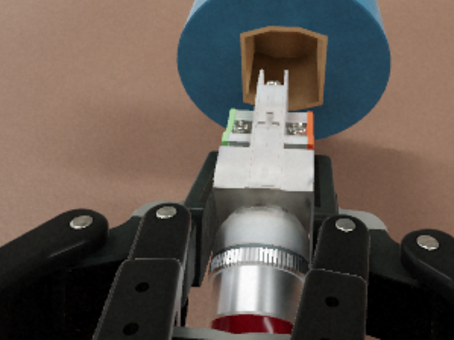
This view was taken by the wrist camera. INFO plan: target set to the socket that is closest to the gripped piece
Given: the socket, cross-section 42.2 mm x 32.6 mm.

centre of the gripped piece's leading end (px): (274, 97)
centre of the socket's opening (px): (283, 70)
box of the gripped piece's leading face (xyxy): [260, 67, 287, 123]
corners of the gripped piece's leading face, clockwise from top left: (260, 67), (287, 68), (287, 123), (262, 122)
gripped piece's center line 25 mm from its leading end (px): (270, 153)
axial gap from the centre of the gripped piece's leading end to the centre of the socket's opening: 16.5 mm
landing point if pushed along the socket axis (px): (276, 69)
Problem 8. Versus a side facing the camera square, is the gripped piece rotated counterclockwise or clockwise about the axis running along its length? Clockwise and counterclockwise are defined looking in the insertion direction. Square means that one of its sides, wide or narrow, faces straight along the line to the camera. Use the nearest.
counterclockwise
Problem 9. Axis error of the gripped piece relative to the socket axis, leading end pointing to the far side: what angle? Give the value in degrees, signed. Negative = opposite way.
-7
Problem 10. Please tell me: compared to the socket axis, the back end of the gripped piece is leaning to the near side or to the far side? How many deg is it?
7 degrees to the far side
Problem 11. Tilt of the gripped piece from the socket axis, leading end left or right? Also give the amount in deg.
0 degrees
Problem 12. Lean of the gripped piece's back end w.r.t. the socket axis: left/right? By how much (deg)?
0 degrees
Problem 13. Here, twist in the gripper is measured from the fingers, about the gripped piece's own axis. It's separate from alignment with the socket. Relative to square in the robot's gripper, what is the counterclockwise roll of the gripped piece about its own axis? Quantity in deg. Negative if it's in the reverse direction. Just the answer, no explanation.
0
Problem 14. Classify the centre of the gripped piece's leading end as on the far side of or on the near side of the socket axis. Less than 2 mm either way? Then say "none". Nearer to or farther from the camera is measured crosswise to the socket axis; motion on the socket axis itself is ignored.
none
